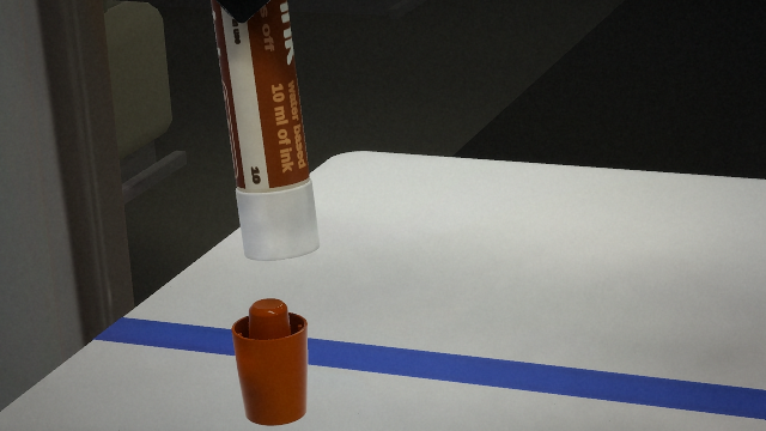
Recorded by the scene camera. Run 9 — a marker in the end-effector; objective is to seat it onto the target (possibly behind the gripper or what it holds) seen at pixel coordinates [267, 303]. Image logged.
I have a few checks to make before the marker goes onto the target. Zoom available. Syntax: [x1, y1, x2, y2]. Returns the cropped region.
[170, 120, 440, 390]
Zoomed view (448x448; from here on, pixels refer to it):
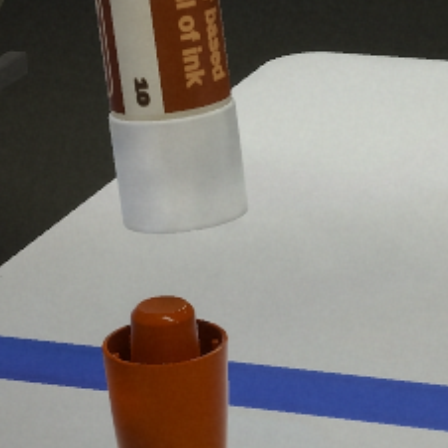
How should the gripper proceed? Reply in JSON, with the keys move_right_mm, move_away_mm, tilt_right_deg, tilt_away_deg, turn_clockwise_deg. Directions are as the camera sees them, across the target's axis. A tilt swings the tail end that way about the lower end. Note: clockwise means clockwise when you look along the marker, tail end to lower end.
{"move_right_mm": -4.4, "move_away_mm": -3.9, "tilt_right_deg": 3, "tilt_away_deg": -6, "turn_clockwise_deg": 0}
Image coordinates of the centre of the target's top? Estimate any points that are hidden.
[161, 305]
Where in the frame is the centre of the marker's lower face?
[186, 217]
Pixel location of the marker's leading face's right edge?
[249, 208]
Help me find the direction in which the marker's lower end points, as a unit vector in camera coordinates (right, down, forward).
[0.12, 0.97, 0.23]
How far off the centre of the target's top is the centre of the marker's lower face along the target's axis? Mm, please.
12 mm
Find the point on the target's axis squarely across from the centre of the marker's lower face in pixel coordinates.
[156, 229]
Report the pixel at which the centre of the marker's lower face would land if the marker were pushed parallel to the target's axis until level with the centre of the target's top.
[191, 292]
